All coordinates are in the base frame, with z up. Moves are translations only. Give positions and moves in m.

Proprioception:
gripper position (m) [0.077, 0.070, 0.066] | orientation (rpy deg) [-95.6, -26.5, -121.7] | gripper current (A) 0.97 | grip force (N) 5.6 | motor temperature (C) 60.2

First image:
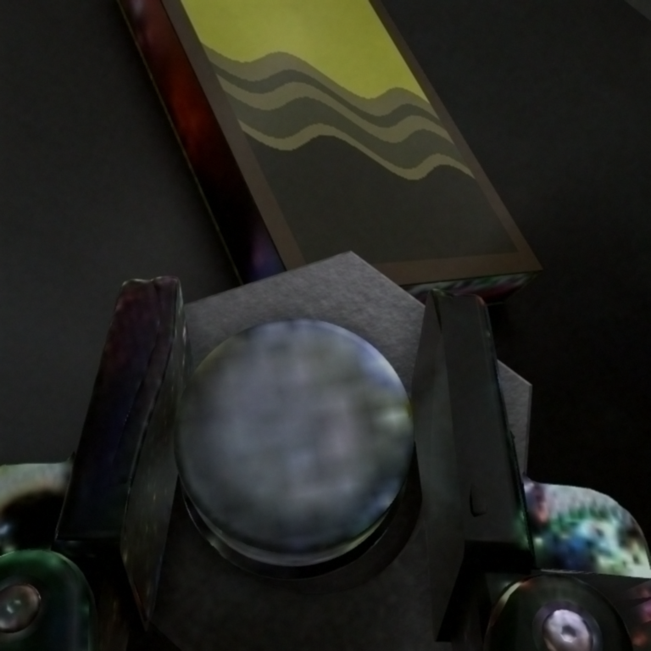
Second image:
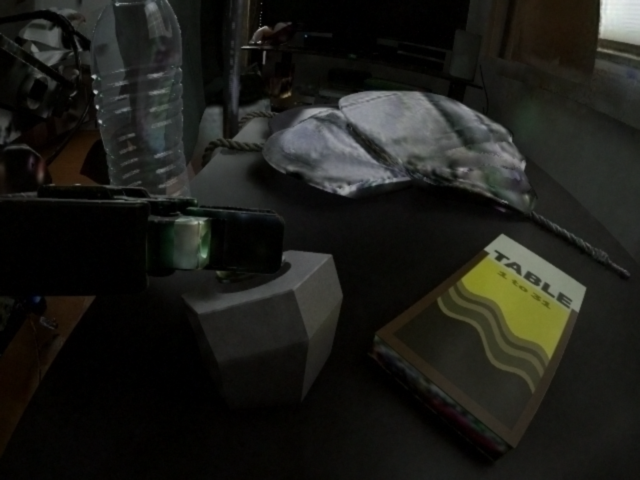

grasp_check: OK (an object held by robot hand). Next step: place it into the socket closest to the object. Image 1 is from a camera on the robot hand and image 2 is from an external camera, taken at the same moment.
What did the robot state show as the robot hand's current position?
[0.077, 0.070, 0.066]
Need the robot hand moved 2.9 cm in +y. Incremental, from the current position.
[0.000, 0.029, 0.000]
